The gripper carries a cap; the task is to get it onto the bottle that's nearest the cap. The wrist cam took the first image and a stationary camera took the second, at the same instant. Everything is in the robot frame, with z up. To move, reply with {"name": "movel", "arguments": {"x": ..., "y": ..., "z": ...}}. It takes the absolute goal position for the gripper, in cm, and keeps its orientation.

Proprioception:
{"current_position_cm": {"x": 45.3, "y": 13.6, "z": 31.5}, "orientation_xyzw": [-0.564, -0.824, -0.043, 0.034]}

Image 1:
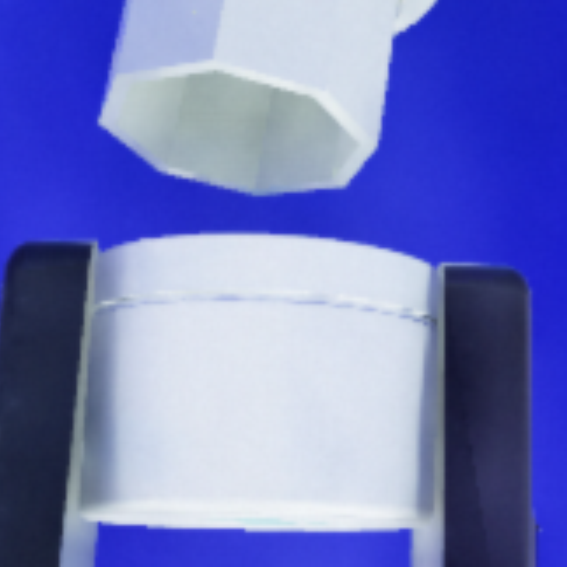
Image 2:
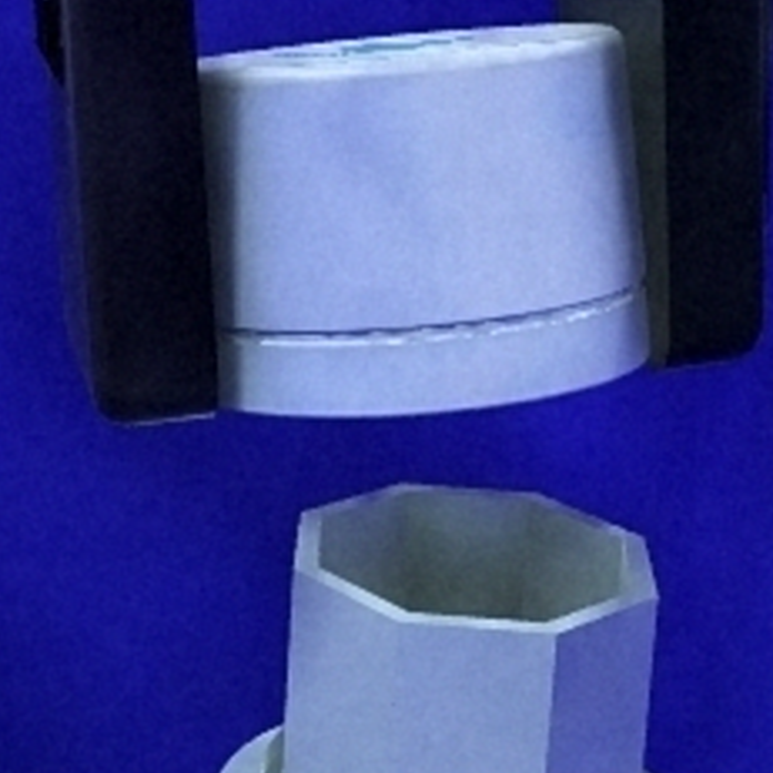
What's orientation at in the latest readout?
[-0.564, -0.824, -0.043, 0.034]
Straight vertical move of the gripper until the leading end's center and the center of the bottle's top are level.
{"name": "movel", "arguments": {"x": 45.3, "y": 13.6, "z": 30.2}}
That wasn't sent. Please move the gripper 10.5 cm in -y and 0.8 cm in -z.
{"name": "movel", "arguments": {"x": 45.3, "y": 3.1, "z": 30.7}}
